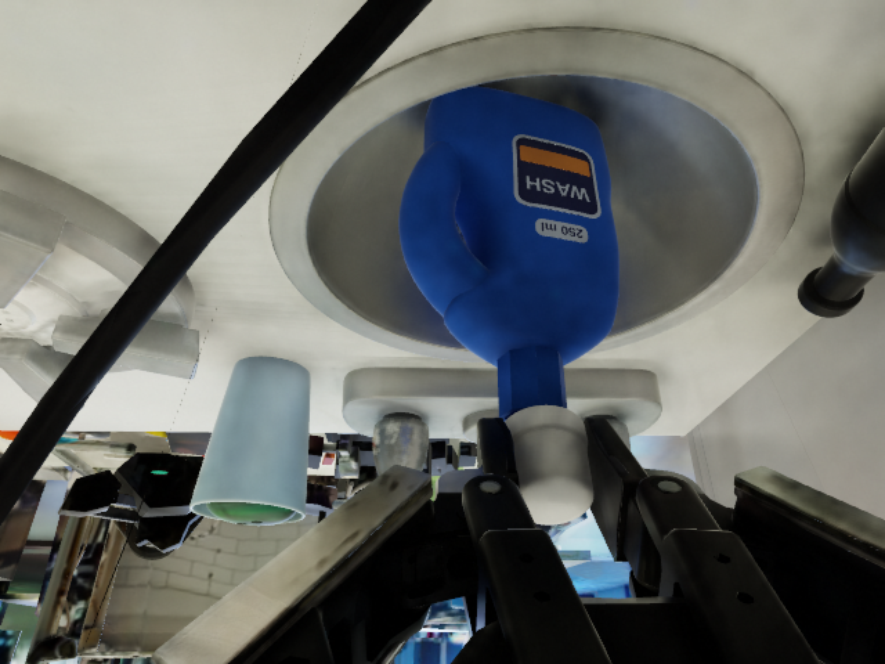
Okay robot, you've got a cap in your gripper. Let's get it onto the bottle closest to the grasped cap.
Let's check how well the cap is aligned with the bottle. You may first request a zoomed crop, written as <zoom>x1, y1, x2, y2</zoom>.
<zoom>470, 350, 640, 520</zoom>
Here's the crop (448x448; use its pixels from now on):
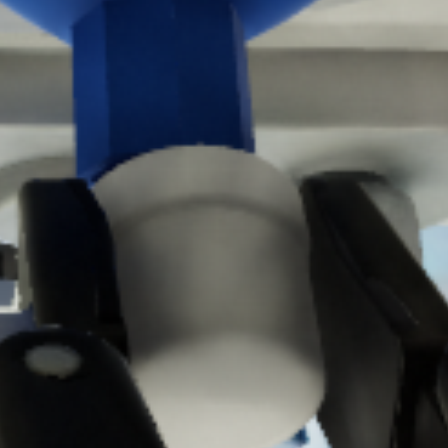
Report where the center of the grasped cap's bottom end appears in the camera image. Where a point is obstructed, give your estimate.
[188, 226]
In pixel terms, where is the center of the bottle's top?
[166, 180]
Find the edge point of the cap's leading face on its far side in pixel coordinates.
[196, 300]
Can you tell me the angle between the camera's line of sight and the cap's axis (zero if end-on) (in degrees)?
48 deg
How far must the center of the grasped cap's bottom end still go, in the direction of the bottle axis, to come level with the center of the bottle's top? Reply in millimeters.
5 mm
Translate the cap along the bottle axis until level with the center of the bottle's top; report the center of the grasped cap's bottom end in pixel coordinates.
[184, 180]
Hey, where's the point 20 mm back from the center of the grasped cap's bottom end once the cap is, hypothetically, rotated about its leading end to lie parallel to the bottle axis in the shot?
[201, 411]
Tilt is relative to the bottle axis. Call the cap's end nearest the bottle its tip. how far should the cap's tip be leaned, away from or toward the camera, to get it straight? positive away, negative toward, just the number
-24°
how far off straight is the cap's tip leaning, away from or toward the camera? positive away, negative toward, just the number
+24°
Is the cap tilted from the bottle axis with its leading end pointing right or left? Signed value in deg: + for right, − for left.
-4
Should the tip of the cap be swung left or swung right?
It should be swung right.
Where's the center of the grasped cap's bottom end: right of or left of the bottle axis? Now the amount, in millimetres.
right, 2 mm
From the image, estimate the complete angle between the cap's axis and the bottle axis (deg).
24 deg
